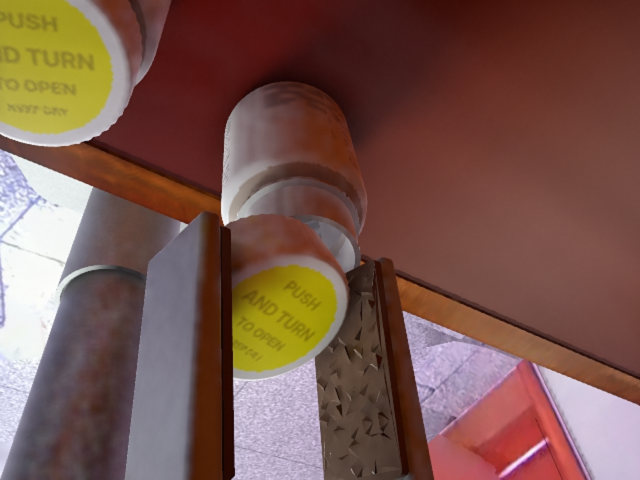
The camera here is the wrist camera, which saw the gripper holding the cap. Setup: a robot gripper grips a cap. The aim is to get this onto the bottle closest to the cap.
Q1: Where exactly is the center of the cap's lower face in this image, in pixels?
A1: [254, 281]
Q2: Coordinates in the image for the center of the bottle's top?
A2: [301, 263]
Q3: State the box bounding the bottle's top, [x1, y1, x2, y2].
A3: [240, 214, 361, 306]
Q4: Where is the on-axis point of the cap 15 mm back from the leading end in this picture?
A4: [275, 321]
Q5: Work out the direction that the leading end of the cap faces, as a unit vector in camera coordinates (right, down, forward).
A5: [-0.38, -0.53, 0.75]
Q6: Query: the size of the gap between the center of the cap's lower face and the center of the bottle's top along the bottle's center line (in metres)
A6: 0.010 m
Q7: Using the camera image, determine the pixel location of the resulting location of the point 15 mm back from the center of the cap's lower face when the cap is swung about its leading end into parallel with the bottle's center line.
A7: [255, 327]
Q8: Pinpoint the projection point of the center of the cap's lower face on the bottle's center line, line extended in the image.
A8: [304, 290]
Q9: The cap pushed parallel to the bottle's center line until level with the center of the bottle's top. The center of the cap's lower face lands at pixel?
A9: [254, 254]
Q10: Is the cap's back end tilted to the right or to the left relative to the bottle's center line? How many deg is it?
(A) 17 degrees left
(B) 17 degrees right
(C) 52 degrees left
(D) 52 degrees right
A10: B
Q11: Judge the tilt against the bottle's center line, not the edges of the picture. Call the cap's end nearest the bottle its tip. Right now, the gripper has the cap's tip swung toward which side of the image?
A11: Left
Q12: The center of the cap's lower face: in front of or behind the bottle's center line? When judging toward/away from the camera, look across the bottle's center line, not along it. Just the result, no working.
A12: in front
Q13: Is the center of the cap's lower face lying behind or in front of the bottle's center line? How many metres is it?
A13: in front, 0.004 m
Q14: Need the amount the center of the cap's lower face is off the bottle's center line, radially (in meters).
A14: 0.012 m
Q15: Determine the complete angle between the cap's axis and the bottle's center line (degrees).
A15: 17 degrees
